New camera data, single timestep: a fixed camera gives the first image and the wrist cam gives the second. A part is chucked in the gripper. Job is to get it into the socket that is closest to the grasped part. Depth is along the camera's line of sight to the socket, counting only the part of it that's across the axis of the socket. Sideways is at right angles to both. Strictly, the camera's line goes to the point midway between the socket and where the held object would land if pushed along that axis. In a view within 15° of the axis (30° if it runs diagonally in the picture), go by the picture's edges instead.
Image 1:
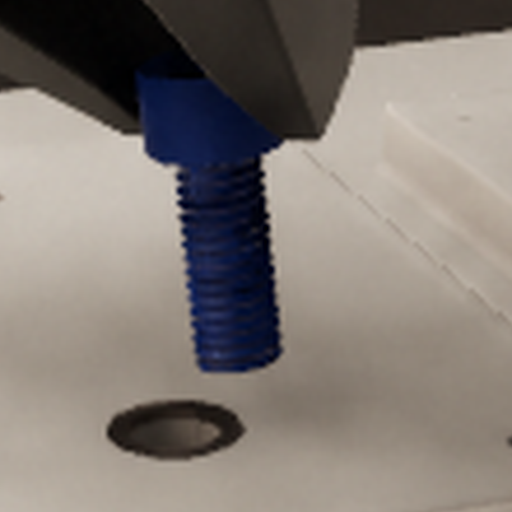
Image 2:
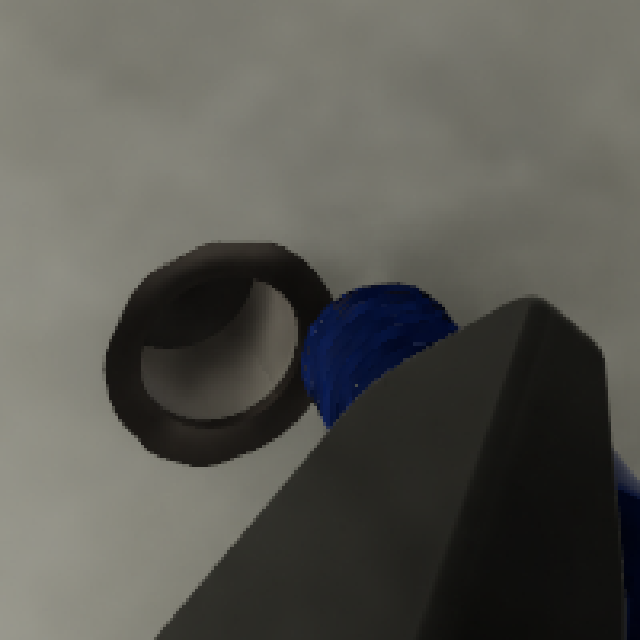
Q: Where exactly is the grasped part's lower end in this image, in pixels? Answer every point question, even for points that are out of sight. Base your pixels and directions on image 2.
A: (377, 351)
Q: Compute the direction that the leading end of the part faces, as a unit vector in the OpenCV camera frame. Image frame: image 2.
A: [-0.31, -0.19, 0.93]
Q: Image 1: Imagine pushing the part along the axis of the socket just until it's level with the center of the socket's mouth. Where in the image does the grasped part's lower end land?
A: (239, 411)
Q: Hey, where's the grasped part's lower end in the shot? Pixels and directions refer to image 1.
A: (239, 358)
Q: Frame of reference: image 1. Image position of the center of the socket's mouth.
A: (174, 428)
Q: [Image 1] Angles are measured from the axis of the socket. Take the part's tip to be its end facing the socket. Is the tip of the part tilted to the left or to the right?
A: The tip is tilted to the right.
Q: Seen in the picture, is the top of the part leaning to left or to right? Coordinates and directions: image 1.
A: left
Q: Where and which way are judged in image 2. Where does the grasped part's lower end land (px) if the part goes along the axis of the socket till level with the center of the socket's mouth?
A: (346, 306)
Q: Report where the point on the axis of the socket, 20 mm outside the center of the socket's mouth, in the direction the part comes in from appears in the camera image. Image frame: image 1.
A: (169, 223)
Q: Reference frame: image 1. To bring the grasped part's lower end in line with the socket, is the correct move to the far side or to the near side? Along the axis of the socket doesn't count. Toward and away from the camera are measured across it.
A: near side
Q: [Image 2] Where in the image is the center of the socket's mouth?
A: (222, 353)
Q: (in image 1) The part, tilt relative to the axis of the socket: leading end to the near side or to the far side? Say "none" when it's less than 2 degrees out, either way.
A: near side
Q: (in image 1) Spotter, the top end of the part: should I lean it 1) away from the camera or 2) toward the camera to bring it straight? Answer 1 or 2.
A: 2
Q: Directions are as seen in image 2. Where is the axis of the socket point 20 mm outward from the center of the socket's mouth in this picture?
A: (334, 552)
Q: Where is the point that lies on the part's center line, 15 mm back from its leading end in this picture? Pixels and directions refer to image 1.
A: (222, 202)
